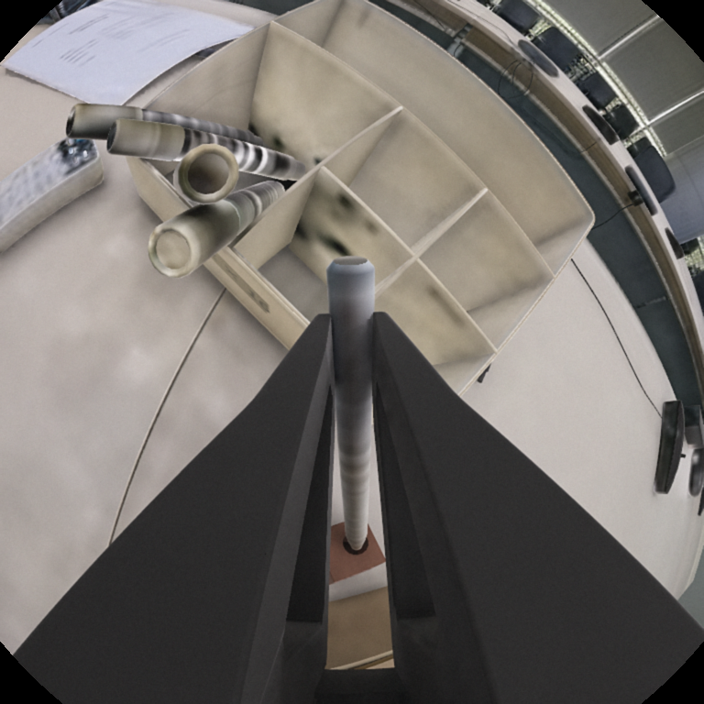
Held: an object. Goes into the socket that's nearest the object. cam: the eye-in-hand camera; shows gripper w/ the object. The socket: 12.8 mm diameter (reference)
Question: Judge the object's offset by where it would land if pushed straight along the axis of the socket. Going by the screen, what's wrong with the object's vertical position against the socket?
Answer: It's low
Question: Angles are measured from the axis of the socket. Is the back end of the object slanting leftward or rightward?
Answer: It slants leftward.
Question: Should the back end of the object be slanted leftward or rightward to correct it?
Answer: It should be slanted rightward.
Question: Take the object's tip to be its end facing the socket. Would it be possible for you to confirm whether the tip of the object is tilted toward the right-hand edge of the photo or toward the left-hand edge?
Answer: It is tilted toward the right-hand edge.
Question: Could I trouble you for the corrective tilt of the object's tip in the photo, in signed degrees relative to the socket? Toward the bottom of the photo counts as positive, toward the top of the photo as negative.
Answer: -11°
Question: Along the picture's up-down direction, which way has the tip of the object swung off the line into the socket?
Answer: Downward
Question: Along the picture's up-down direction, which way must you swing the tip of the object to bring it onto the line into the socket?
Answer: Upward
